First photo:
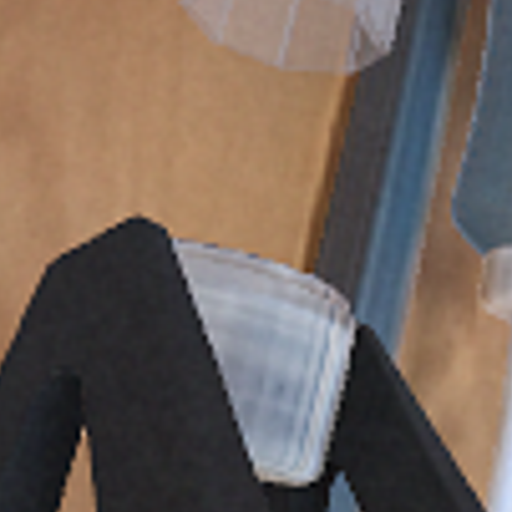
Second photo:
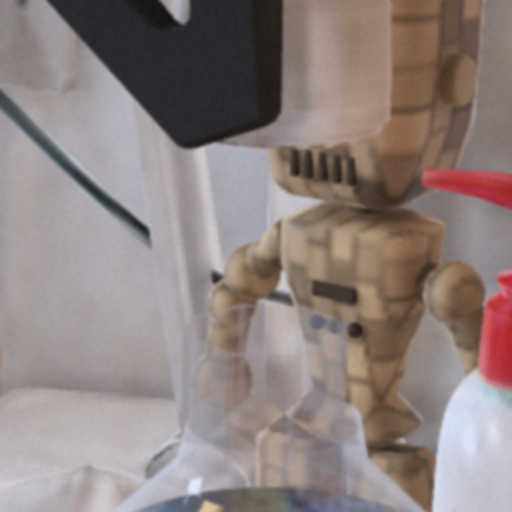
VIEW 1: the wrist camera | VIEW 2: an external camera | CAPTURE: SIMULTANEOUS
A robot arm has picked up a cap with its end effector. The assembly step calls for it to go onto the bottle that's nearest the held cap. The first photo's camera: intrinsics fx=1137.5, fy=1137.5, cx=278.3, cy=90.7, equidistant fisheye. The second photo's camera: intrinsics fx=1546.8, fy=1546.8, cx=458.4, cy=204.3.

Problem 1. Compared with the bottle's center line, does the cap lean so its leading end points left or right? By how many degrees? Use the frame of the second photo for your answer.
1° right
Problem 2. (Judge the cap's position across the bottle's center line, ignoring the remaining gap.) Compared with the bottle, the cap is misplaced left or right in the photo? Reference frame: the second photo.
Right
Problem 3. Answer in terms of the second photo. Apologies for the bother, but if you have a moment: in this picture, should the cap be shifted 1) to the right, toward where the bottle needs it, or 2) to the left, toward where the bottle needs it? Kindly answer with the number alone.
2
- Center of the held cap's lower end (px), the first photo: [222, 275]
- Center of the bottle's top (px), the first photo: [283, 27]
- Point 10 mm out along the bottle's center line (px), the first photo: [262, 108]
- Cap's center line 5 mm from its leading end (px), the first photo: [210, 321]
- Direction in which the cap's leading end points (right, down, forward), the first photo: [0.22, -0.90, 0.38]
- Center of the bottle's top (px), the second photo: [267, 329]
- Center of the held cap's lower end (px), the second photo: [282, 130]
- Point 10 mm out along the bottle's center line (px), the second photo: [268, 261]
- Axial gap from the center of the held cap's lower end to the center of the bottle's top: 28.5 mm
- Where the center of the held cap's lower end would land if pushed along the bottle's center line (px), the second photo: [276, 328]
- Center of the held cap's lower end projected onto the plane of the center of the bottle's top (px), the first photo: [285, 33]
